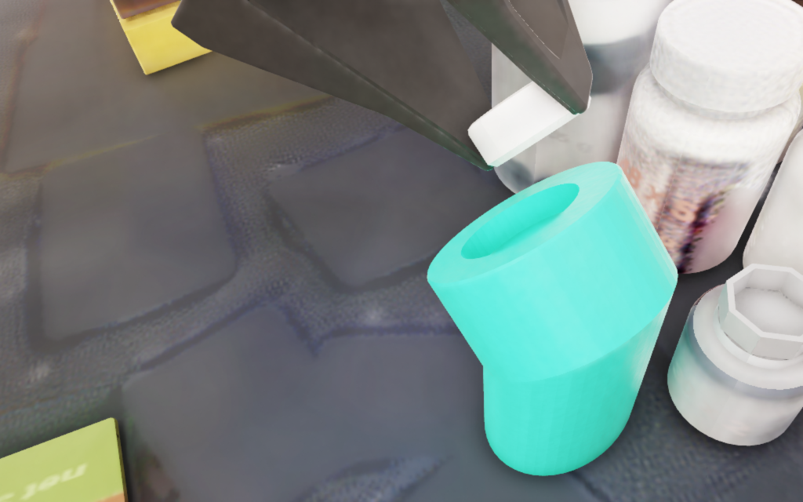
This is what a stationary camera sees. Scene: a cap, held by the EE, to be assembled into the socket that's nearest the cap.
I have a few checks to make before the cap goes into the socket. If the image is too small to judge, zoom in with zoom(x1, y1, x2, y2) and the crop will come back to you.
zoom(370, 60, 720, 410)
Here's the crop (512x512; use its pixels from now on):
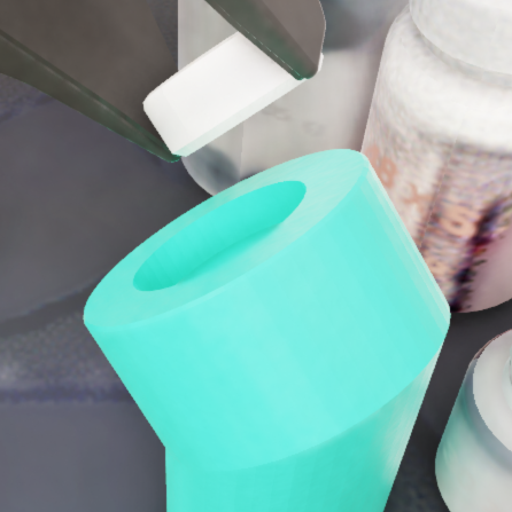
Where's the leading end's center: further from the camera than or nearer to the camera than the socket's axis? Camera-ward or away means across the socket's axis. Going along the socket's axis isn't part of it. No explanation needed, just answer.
further
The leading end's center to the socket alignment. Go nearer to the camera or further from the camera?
nearer
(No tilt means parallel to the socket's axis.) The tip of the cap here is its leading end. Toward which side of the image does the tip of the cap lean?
Right
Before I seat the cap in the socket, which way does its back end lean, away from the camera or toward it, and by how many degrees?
Away from the camera, by 9.4 degrees.
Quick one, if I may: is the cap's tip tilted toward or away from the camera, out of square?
Toward
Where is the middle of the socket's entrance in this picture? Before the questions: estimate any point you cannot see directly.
[216, 234]
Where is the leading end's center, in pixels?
[251, 114]
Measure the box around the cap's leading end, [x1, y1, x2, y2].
[177, 65, 328, 161]
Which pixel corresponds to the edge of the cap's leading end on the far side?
[248, 115]
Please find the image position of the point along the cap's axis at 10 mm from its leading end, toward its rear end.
[217, 60]
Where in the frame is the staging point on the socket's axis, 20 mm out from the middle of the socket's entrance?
[149, 122]
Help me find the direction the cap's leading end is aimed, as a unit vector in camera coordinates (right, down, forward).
[0.54, 0.84, 0.04]
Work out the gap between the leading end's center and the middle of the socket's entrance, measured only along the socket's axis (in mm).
11.4 mm
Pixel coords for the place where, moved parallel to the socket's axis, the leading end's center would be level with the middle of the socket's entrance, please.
[287, 175]
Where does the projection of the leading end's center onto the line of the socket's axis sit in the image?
[178, 171]
